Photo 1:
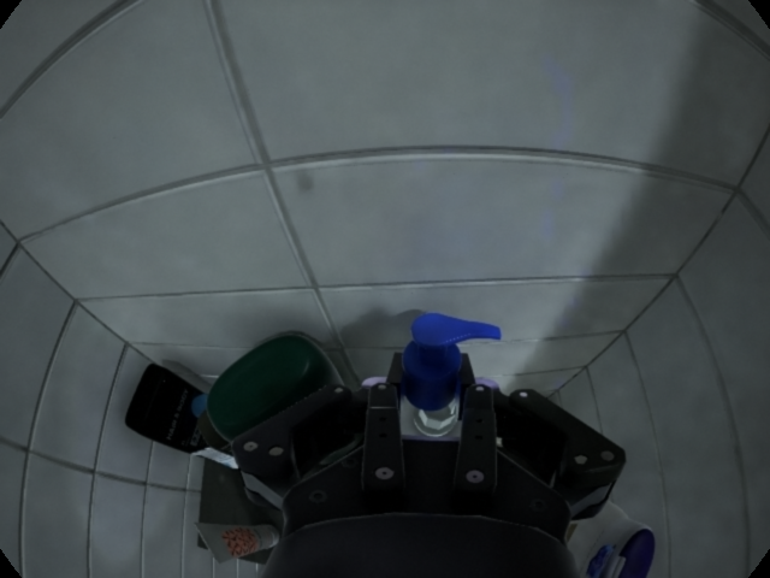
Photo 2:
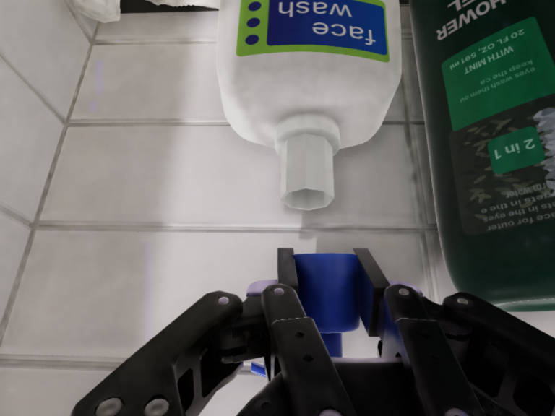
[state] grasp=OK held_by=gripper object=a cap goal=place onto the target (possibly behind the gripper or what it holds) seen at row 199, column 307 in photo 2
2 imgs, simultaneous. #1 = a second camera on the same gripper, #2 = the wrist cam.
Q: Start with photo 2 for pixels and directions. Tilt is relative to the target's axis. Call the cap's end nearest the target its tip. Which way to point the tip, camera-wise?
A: Away from the camera.
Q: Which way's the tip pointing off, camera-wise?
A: Toward the camera.
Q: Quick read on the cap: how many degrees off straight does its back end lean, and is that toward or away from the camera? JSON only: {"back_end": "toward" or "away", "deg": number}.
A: {"back_end": "away", "deg": 13}
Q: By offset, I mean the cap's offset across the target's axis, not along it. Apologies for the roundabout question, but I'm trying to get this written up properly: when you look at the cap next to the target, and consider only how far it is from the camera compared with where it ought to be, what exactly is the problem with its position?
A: It's too far from the camera
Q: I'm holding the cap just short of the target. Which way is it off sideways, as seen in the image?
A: Right.
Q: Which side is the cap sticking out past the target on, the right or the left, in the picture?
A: right
